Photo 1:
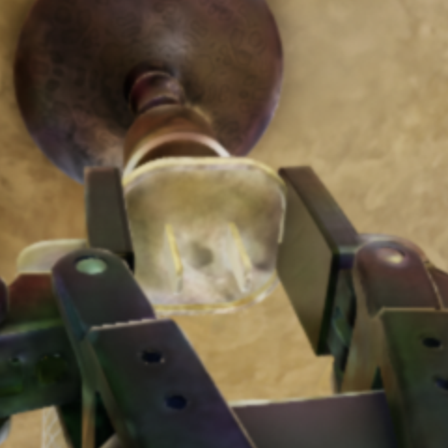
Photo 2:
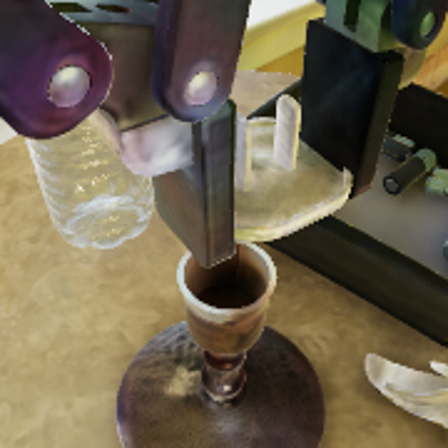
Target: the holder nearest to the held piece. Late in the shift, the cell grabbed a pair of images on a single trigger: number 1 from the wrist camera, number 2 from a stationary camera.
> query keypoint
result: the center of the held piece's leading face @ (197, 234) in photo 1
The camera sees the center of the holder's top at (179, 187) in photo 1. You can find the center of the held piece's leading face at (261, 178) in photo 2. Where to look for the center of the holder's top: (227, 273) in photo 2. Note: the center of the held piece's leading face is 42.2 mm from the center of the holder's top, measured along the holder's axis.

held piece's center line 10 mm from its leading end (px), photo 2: (263, 142)
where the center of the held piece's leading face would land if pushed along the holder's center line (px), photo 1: (174, 152)
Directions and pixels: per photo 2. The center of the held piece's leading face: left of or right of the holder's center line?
right
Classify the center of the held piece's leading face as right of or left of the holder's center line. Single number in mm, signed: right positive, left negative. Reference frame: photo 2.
7.2
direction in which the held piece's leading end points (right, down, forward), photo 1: [-0.04, -0.32, 0.95]
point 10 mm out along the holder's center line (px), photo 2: (228, 250)
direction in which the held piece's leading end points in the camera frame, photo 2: [0.05, 0.56, 0.83]
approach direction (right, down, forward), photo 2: [0.03, 0.57, 0.82]
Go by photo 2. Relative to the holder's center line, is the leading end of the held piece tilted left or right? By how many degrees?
1.0 degrees right
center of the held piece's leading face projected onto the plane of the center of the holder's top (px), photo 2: (250, 292)
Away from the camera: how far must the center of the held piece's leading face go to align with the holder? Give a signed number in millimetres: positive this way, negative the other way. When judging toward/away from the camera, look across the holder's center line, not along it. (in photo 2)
6.4
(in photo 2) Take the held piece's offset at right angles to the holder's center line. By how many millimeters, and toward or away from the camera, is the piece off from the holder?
6.4 mm toward the camera.
